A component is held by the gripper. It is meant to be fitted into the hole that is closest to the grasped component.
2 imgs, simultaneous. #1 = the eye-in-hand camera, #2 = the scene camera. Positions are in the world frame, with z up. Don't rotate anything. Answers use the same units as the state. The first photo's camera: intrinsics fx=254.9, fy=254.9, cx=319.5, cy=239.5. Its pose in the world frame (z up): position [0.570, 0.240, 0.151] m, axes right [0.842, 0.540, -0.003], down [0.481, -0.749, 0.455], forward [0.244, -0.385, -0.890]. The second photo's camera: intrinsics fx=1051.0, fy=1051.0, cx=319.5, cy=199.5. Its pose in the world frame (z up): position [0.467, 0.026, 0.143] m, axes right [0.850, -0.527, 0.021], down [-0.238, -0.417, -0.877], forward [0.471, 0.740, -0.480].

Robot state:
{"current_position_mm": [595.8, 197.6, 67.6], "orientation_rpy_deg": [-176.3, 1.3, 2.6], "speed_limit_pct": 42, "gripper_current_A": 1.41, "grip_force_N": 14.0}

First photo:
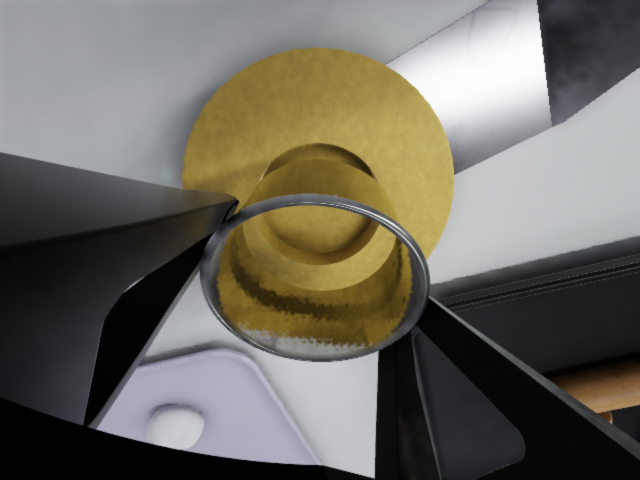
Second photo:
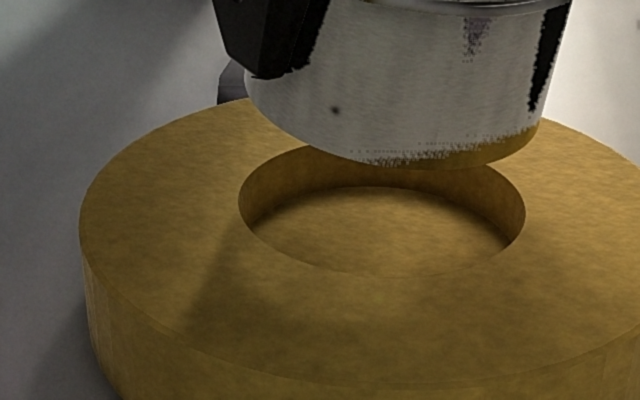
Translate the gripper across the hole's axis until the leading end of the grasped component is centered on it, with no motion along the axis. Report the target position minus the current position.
[-1.1, 0.5, 0.0]
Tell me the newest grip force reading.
14.0 N
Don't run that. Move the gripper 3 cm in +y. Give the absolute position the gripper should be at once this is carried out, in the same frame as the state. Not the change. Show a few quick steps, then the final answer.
Now at [595.8, 197.6, 67.6]
Move by [0.0, 30.0, 0.0]
x: 595.8 + 0.0 = 595.8
y: 197.6 + 30.0 = 227.6
z: 67.6 + 0.0 = 67.6
So: [595.8, 227.6, 67.6]
